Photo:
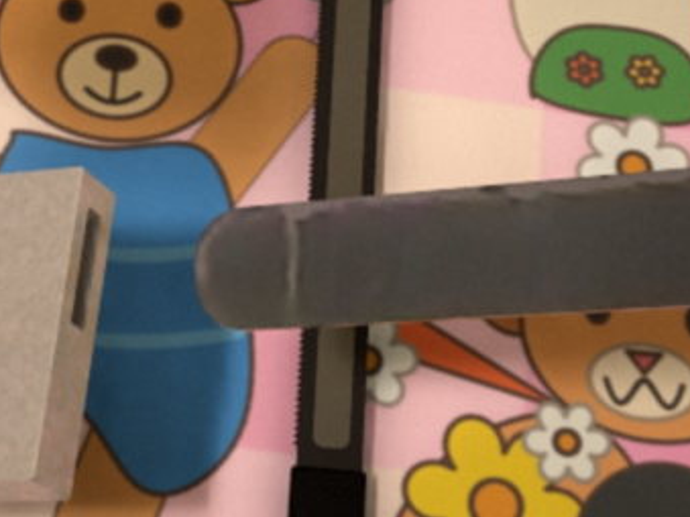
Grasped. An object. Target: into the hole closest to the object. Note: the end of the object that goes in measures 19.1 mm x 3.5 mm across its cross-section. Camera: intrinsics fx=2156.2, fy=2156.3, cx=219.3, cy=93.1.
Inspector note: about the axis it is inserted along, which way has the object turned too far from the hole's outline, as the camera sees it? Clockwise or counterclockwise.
counterclockwise

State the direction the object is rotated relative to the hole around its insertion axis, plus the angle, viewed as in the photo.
counterclockwise, 15°

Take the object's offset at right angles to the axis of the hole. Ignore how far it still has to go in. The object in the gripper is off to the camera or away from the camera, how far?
Away from the camera, 2.1 mm.

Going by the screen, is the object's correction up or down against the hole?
The correction is up on the screen.
